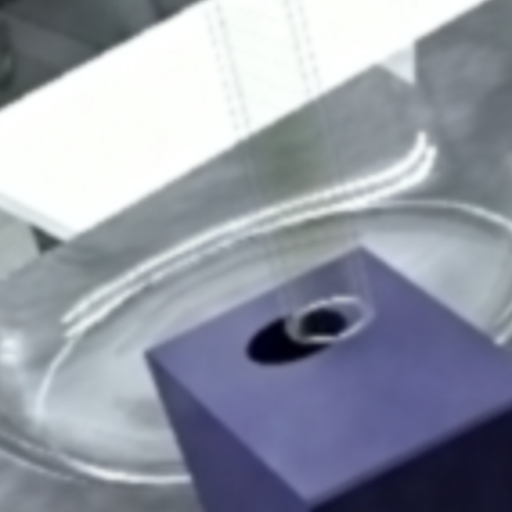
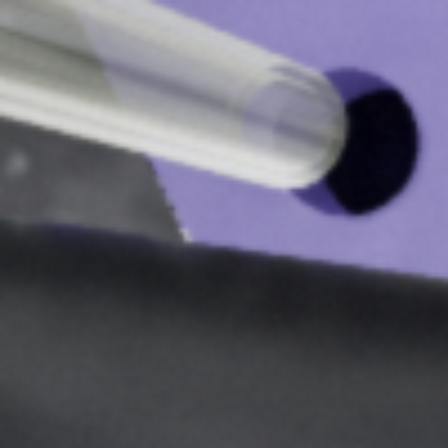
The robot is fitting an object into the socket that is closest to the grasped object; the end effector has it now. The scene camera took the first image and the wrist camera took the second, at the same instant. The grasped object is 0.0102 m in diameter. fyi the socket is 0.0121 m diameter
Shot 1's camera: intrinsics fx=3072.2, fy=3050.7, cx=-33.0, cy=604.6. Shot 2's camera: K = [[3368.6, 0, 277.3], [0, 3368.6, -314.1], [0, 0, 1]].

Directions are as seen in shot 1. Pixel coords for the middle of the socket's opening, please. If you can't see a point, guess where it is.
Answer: [296, 336]
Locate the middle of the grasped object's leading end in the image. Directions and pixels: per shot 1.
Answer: [330, 322]
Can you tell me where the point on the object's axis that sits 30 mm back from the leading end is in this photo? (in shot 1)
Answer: [273, 90]
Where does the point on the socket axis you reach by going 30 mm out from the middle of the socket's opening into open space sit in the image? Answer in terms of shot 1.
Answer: [216, 110]
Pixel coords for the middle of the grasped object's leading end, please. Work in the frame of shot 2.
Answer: [286, 126]
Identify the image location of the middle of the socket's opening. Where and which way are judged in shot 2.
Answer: [346, 142]
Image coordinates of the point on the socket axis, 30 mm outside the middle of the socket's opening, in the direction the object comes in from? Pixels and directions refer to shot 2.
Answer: [288, 122]
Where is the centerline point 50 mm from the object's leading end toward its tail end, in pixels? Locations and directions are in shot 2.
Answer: [109, 65]
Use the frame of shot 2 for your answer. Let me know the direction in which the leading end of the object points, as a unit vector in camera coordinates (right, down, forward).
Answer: [0.24, 0.21, 0.95]
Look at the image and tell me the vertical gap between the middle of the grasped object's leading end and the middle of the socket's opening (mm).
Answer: 1.4 mm
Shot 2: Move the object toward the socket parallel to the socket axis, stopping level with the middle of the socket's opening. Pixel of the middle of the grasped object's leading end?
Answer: [289, 127]
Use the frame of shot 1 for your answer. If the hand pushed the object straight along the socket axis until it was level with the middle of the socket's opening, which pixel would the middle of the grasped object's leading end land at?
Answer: [334, 332]
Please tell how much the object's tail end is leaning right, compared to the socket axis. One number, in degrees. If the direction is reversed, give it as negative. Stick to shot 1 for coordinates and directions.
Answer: +4
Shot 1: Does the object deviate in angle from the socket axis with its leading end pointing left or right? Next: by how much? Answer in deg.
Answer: Left, 4 degrees
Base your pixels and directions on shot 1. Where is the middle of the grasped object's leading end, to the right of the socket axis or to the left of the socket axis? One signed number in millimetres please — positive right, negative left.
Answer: +4.3
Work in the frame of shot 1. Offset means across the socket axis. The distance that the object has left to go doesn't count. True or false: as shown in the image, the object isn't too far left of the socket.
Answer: True
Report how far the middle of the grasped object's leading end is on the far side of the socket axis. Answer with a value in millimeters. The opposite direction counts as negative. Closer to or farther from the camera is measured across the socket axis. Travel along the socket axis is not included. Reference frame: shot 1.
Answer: -2.2
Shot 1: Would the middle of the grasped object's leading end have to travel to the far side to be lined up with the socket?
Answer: Yes
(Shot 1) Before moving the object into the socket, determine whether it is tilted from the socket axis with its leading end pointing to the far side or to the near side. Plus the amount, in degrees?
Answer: Far side, 3 degrees
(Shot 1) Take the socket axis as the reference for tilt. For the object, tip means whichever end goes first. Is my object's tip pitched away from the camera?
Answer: Yes.
